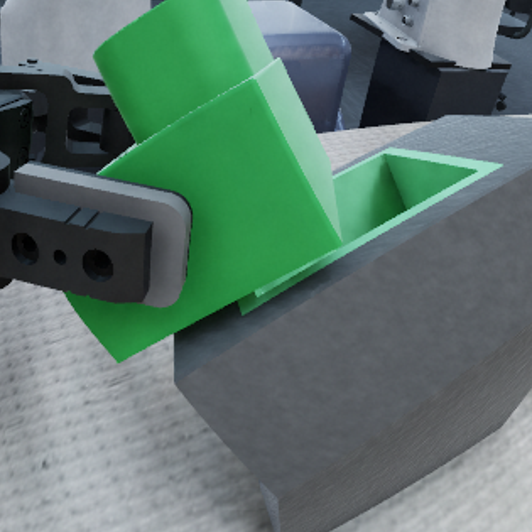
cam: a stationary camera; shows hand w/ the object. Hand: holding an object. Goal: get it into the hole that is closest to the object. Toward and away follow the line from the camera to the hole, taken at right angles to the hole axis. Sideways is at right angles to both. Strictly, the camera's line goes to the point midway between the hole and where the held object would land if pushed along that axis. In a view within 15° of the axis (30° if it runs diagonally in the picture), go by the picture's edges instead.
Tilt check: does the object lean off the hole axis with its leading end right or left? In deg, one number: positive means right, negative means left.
+4

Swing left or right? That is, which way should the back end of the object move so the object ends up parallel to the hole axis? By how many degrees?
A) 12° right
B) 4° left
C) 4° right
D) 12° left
C

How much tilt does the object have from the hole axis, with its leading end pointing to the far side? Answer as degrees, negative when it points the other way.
+4

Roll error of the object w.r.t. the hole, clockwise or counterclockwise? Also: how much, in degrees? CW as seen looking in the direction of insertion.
clockwise, 18°

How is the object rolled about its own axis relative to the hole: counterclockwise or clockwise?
clockwise

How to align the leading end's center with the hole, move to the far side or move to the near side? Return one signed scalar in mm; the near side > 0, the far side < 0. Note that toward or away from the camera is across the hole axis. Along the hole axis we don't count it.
-10.4

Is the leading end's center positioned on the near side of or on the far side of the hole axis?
near side

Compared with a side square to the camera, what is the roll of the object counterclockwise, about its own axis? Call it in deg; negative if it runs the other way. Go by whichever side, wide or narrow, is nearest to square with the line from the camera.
-21

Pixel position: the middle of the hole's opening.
(334, 206)

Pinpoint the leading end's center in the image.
(232, 245)

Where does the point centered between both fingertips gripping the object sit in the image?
(209, 191)

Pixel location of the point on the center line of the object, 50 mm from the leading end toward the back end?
(138, 80)

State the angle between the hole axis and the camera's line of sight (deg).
74°

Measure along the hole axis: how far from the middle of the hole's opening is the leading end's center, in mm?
7.0 mm

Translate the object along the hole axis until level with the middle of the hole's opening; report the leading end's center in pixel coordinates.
(244, 267)
